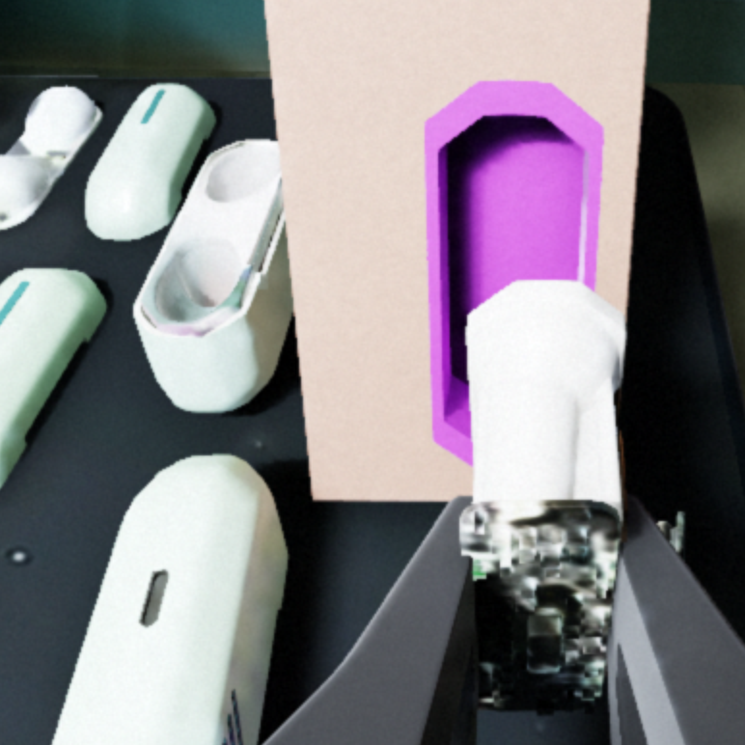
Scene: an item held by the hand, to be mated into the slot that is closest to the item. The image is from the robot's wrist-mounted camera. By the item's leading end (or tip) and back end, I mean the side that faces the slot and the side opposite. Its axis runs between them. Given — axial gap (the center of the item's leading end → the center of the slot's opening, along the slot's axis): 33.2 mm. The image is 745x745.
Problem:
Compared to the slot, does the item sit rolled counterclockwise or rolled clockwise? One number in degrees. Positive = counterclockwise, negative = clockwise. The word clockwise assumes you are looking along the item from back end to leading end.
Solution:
+1

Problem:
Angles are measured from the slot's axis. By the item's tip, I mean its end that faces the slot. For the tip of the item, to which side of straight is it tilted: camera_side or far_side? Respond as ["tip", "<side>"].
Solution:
["tip", "camera_side"]
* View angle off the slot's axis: 31 deg
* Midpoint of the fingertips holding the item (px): (544, 537)
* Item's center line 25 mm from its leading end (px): (545, 641)
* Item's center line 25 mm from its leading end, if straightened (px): (545, 603)
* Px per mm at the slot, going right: 6.3
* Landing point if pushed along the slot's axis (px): (542, 298)

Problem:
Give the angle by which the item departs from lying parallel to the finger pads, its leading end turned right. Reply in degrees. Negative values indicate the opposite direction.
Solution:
0
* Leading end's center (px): (544, 437)
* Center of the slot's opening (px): (511, 296)
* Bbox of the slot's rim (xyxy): [438, 114, 589, 449]

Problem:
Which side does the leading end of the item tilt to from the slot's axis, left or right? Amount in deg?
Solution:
0 deg
